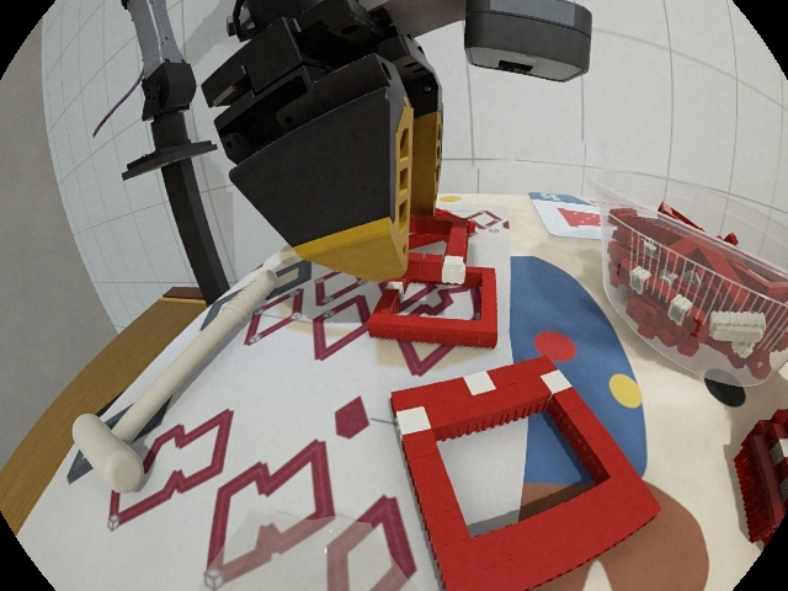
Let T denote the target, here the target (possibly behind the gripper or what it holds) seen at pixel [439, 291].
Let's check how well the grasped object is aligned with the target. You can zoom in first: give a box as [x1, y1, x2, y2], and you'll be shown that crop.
[250, 150, 580, 480]
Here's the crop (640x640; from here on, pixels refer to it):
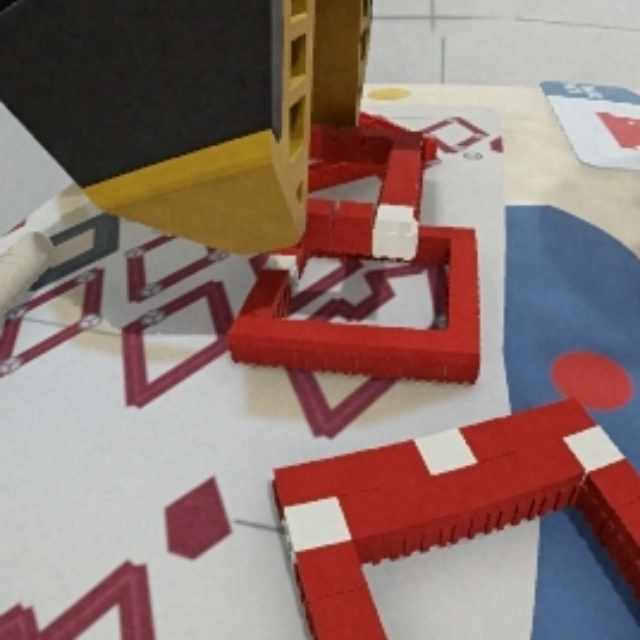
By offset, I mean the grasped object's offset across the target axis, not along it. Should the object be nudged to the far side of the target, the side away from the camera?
No
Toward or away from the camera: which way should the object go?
Toward the camera
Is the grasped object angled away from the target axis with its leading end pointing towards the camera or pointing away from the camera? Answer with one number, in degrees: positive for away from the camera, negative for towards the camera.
1
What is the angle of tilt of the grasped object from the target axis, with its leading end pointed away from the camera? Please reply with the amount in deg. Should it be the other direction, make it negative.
1
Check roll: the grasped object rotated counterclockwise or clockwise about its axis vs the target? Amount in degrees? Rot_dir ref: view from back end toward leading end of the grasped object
clockwise, 1°
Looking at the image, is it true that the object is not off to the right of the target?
Yes
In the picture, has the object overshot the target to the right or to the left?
It has overshot to the left.
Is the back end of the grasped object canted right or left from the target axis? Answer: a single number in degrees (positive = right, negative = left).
3
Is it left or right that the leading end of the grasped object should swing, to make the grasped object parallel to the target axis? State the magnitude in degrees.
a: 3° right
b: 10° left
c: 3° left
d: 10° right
a
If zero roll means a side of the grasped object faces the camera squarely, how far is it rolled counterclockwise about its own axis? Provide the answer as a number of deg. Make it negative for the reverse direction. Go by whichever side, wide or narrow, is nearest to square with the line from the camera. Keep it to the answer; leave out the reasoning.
-14
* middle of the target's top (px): [367, 274]
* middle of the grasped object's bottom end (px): [303, 190]
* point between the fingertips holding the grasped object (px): [314, 186]
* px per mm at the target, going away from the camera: 2.1
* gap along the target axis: 18 mm
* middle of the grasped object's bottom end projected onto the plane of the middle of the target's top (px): [308, 254]
